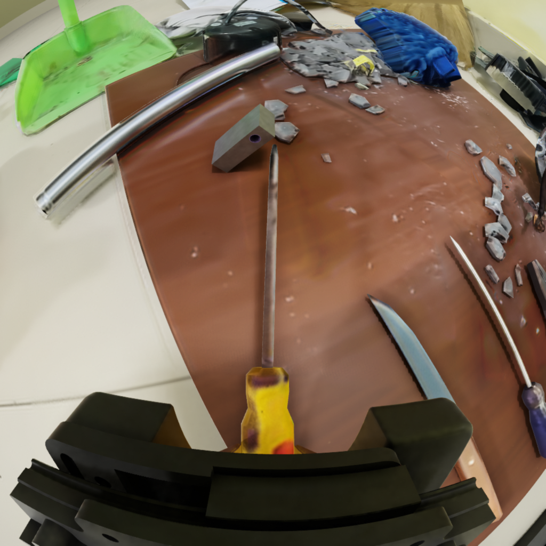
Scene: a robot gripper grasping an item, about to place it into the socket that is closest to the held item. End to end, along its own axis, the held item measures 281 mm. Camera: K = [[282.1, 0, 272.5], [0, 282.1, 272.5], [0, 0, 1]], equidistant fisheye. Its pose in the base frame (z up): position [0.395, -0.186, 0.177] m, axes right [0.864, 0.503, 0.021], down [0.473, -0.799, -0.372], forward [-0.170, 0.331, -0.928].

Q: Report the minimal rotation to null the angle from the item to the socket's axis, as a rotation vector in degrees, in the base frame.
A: [-5, -3, 0]
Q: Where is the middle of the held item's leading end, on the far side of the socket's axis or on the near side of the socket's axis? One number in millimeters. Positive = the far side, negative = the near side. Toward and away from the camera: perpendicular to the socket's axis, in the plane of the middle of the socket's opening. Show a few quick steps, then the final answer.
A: Leading end at (274, 145), socket at (255, 138)
Gap along the axis ≈ 10.5 mm
Pushed straight in, it lands at (274, 136)
Its miss has a component of 2.4 px to the near side
Scale that way ≈ 0.97 px/mm
Offset = 2.4 / 0.97 = 2.5 mm
Answer: -2.5
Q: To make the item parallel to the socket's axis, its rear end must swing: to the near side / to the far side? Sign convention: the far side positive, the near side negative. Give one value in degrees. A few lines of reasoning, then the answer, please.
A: If it were straight, the item would be seen about 42° from end-on
It's seen about 48° from end-on
Its rear end leans 48 - 42 = 6° to the far side, so its leading end points to the near side
Answer: -6
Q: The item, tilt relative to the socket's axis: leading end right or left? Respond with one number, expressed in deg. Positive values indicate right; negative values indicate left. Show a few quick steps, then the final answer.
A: Leading end at (274, 145)
50 mm back along its center line: (274, 202)
If it were straight, that would be at (275, 198)
The difference has a component of 0.5 px left
At about 1.58 px/mm, that's 0.5 / 1.58 = 0.3 mm
Its rear end leans asin(0.3 / 50) = 0° that way
Answer: 0
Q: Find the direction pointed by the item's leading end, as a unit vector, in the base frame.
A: [-0.50, 0.86, 0.09]
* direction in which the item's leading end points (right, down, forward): [0.00, -0.96, 0.28]
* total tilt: 5°
